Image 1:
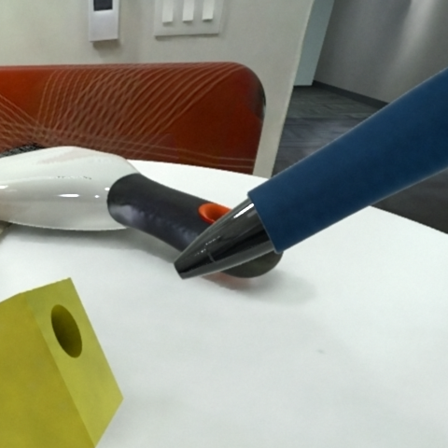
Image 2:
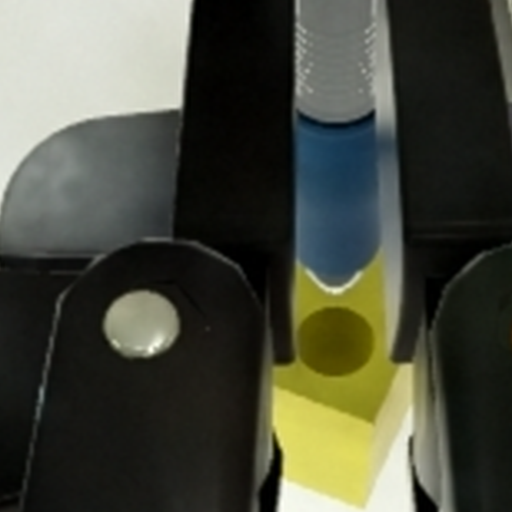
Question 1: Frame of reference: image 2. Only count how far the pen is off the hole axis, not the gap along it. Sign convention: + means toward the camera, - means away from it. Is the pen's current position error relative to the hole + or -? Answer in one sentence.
The error is +.
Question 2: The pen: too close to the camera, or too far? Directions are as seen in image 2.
Too close
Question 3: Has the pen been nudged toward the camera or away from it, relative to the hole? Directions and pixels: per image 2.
Toward it
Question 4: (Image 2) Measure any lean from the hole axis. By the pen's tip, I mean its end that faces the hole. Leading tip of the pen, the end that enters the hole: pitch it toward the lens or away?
Toward the lens
